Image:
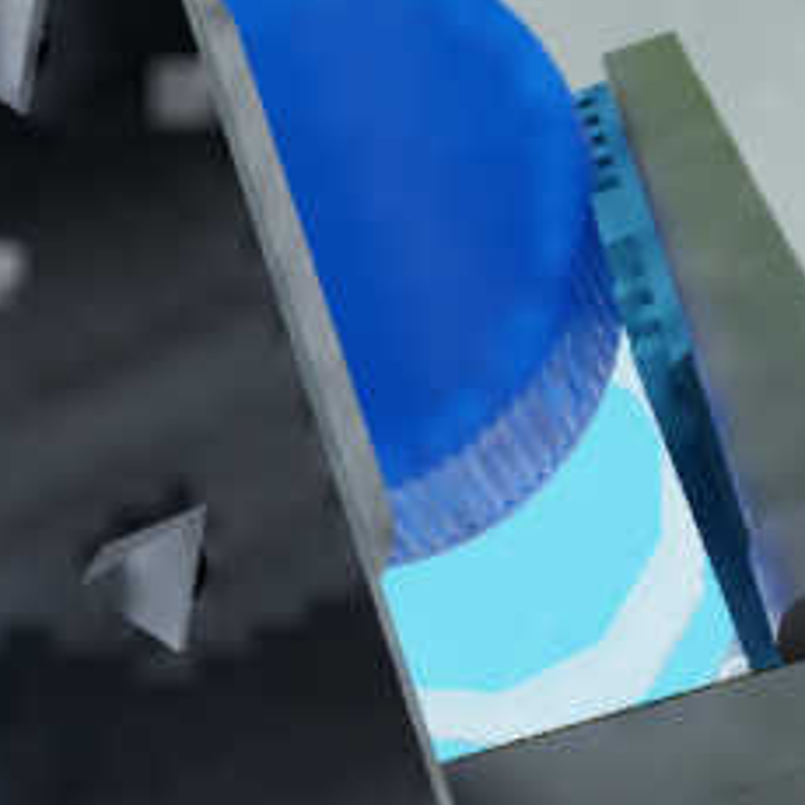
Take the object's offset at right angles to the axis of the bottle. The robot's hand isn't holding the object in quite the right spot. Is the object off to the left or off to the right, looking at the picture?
It's off to the left.

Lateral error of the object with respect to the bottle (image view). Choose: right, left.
Left

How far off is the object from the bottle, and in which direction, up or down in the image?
8.3 mm up
